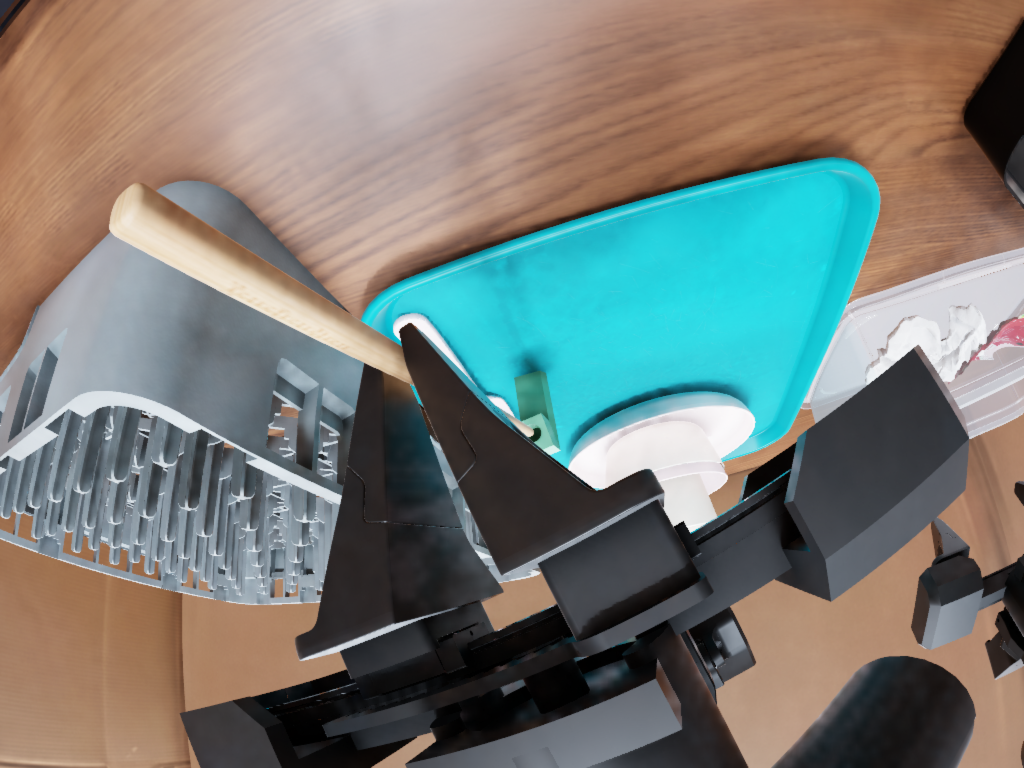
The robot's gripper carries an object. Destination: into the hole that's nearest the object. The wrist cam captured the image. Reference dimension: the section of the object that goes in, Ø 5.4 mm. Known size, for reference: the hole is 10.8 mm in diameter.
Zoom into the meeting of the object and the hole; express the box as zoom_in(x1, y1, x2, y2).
zoom_in(480, 370, 580, 470)
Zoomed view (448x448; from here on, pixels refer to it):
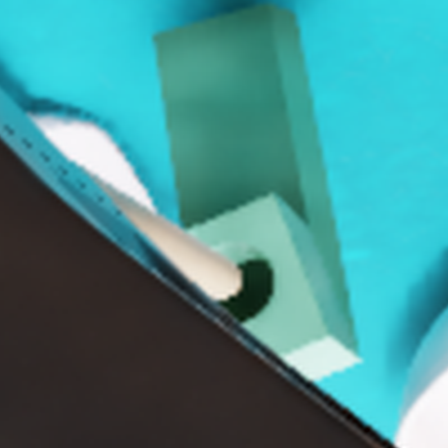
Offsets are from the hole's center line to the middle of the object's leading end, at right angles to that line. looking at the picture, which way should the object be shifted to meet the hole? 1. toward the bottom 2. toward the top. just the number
2
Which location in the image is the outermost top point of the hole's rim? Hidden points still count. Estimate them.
(233, 241)
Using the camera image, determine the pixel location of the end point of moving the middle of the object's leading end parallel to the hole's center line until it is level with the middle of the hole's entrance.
(242, 293)
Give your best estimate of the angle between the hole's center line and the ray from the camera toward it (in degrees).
15°
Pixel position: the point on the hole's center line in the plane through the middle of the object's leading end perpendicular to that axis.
(214, 268)
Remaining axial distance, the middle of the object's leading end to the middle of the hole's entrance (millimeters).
Hard to tell when looking along the axis: about 0 to 30 mm. A look from the side would help.
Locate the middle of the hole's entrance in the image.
(233, 282)
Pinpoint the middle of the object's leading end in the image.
(223, 279)
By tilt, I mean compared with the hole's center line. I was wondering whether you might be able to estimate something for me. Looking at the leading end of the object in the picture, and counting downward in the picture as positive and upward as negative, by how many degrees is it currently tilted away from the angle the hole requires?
-2°
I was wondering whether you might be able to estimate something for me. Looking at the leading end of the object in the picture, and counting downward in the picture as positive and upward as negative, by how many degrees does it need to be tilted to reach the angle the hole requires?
+2°
